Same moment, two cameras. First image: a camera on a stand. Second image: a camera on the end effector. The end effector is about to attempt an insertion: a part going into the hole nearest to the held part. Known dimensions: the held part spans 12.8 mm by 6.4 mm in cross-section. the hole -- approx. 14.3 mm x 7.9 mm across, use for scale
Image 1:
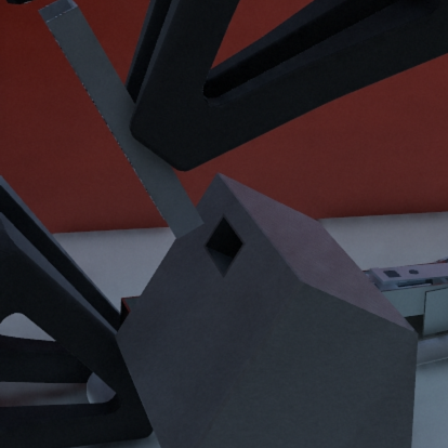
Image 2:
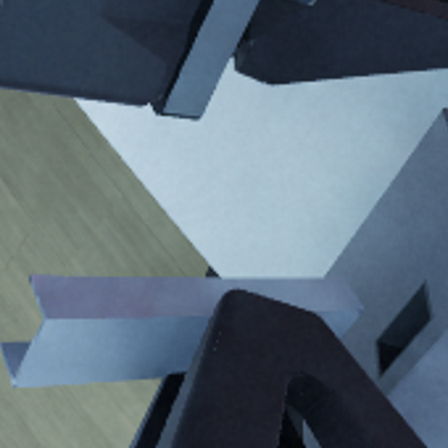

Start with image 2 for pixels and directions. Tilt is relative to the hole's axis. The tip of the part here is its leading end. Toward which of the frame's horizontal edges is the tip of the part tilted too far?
Toward the top edge
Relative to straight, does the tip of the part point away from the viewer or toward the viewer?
away
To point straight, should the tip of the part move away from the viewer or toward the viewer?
toward
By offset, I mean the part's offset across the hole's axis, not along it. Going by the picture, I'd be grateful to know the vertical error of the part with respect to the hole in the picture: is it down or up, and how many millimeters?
Down, 2.4 mm
